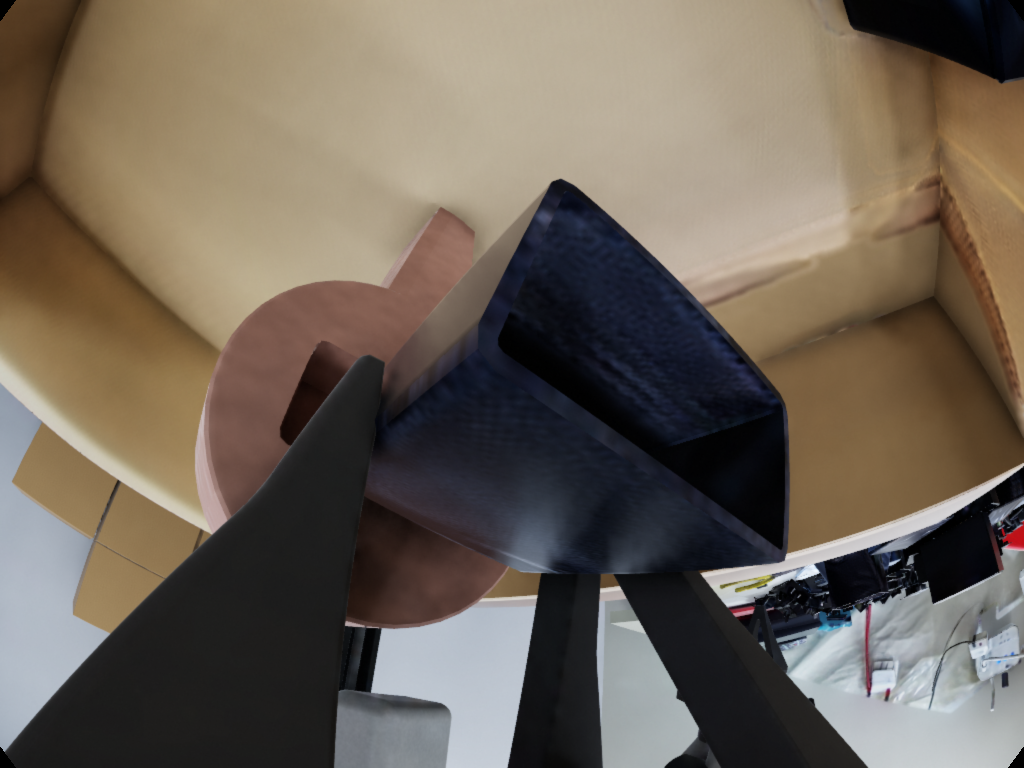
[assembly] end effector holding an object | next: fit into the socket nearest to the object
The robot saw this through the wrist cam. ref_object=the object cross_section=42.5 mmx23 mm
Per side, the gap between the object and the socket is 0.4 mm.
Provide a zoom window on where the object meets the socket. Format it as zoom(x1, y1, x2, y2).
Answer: zoom(130, 140, 740, 750)
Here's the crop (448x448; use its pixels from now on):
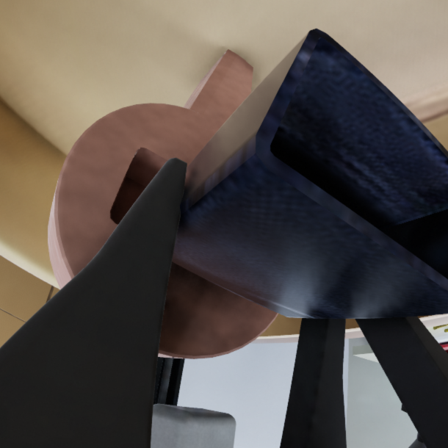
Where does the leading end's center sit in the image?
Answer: (239, 246)
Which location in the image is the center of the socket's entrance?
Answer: (195, 215)
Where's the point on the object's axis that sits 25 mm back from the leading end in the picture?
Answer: (298, 226)
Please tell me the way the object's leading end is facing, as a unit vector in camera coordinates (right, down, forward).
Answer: [-0.54, 0.32, 0.78]
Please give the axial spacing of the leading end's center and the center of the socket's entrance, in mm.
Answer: 8.5
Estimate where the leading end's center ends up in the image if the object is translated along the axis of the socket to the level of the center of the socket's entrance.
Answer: (221, 255)
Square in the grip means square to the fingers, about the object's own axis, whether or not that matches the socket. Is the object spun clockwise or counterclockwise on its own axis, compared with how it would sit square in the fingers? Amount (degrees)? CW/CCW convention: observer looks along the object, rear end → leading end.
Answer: 8 degrees clockwise
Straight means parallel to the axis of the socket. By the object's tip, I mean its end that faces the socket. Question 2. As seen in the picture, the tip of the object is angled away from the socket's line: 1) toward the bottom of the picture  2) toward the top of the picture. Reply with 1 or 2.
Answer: 2
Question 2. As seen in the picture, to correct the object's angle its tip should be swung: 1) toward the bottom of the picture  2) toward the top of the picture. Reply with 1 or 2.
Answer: 1
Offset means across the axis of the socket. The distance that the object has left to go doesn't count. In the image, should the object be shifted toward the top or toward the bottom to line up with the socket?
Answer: Toward the top
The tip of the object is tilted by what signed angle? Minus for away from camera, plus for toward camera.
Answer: -14°
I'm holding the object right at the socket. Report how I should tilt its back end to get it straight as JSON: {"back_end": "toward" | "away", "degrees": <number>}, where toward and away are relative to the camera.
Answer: {"back_end": "away", "degrees": 14}
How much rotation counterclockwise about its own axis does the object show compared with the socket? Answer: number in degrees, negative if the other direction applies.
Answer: -8
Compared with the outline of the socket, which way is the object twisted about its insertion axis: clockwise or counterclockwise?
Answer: It's twisted clockwise.
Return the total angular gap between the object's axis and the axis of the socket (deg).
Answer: 14
